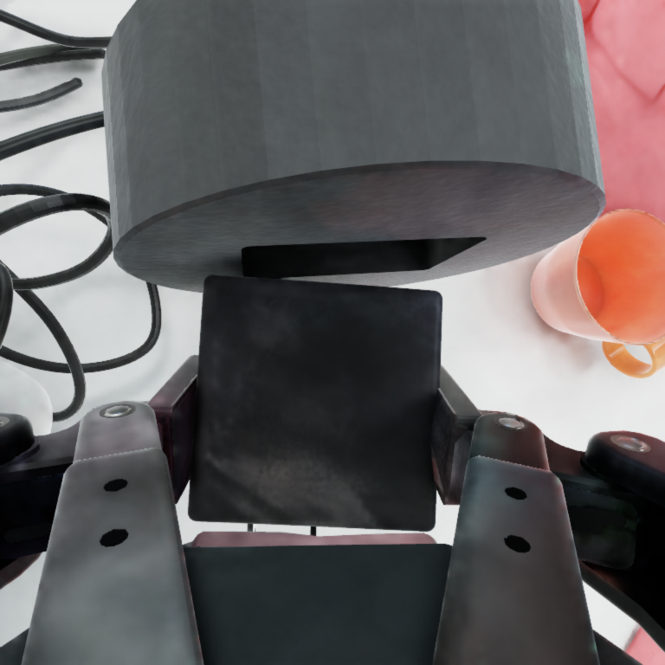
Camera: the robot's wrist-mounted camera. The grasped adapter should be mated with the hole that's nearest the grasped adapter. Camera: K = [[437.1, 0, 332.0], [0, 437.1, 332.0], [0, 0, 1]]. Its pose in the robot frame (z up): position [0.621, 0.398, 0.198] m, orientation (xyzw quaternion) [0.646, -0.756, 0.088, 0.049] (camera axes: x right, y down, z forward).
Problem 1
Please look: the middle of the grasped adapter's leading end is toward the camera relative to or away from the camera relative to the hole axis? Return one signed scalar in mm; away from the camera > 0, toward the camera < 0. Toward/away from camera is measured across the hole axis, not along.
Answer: 1.9
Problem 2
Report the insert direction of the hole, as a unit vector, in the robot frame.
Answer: [1.00, -0.07, 0.00]
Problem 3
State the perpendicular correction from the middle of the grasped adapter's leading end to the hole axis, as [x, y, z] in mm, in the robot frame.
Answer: [-0.6, -8.3, 3.8]
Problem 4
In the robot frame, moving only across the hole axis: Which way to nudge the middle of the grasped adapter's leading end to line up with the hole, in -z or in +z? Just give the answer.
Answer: +z
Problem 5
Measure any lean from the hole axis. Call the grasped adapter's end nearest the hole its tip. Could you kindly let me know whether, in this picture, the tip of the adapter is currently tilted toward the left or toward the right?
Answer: The tip is tilted toward the right.
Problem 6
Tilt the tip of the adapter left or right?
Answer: Left
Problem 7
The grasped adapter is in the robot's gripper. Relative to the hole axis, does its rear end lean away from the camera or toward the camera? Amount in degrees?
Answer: Toward, 1 degree
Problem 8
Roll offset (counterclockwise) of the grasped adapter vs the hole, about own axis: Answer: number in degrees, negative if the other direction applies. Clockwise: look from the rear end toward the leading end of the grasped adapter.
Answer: 8
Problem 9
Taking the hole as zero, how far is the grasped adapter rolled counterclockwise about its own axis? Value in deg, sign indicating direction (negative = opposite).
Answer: 8
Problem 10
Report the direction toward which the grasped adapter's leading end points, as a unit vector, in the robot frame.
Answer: [0.97, -0.23, 0.01]
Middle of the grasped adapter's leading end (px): [323, 292]
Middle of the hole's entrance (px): [353, 260]
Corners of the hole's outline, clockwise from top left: [241, 246], [492, 236], [427, 269], [242, 280]
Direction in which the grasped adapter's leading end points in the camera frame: [0.07, -1.00, 0.07]
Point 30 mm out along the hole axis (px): [364, 371]
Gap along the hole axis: 7.5 mm
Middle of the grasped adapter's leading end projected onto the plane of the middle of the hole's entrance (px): [321, 265]
